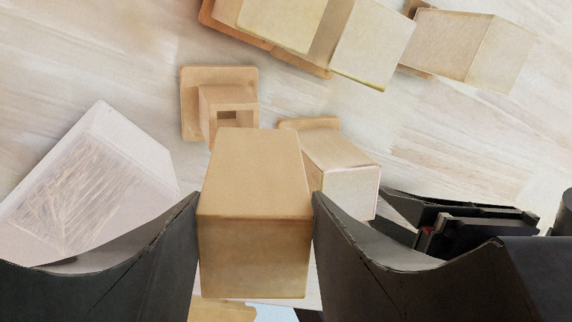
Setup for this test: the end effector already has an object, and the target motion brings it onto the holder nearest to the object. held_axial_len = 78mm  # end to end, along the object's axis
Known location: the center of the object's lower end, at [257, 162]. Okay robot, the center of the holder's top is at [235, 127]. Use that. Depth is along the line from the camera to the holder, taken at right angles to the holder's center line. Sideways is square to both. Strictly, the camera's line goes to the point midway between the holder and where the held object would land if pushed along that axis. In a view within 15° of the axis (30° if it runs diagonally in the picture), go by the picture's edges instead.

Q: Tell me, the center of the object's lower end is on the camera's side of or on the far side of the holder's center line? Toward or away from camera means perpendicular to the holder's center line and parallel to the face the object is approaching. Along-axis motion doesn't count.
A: far side

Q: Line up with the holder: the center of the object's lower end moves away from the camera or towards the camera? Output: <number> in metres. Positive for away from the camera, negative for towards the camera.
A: -0.0121

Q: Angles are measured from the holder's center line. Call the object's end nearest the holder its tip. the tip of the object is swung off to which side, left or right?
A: right

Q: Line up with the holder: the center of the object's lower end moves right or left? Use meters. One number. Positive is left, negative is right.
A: 0.0001

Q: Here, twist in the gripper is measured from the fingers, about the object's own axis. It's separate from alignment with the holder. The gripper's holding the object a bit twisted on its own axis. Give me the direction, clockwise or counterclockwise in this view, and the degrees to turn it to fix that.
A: Counterclockwise, 2°

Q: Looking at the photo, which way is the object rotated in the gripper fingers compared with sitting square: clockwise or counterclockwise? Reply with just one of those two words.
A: clockwise

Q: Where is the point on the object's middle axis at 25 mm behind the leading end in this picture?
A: [256, 186]

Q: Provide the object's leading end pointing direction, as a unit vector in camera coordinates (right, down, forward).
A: [-0.06, -0.47, 0.88]

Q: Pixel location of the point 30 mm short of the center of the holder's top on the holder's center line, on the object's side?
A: [246, 145]

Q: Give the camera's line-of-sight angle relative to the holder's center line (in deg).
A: 22

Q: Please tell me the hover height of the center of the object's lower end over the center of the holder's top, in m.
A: 0.0307

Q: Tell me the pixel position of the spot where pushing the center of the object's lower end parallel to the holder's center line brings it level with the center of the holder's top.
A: [244, 143]
